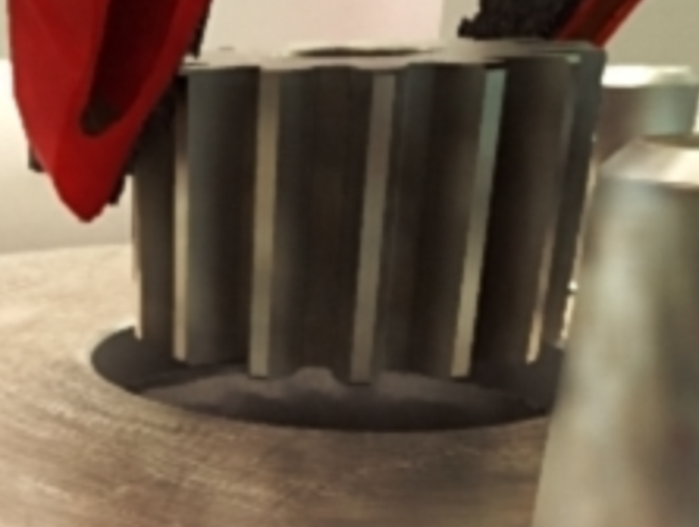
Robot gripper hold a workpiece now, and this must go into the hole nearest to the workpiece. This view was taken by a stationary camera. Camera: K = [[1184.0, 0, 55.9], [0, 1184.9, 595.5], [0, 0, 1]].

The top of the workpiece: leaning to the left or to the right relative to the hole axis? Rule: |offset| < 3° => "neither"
neither

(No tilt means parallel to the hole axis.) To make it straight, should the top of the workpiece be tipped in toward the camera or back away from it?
It should be tipped 2 degrees back away from the camera.

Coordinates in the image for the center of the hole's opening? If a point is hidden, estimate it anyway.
(333, 354)

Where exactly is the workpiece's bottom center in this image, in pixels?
(339, 323)

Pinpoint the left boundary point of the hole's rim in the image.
(93, 341)

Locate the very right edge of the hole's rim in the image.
(594, 367)

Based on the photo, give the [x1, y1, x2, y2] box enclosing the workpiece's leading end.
[134, 277, 560, 387]

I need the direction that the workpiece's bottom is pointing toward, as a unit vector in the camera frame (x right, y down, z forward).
[0.04, 0.89, 0.46]

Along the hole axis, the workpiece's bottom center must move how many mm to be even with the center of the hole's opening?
3.2 mm

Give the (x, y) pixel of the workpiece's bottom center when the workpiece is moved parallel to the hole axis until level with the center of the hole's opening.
(336, 354)
